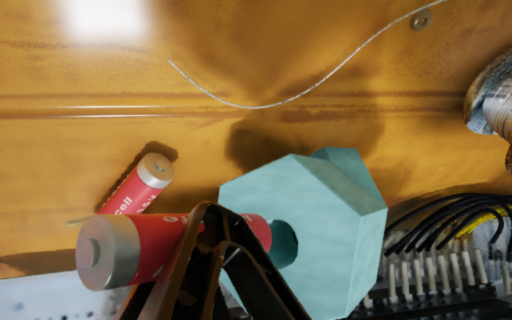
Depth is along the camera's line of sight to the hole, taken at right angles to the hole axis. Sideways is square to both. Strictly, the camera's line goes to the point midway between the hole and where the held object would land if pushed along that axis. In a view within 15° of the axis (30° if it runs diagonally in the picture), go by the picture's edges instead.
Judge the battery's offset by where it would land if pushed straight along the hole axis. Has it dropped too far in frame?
No
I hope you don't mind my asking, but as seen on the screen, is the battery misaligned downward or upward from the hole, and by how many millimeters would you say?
Upward, 4 mm
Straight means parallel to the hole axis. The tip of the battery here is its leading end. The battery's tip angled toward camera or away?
toward
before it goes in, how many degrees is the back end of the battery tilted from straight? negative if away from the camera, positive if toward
-6°
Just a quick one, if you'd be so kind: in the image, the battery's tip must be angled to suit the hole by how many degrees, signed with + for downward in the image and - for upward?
-6°
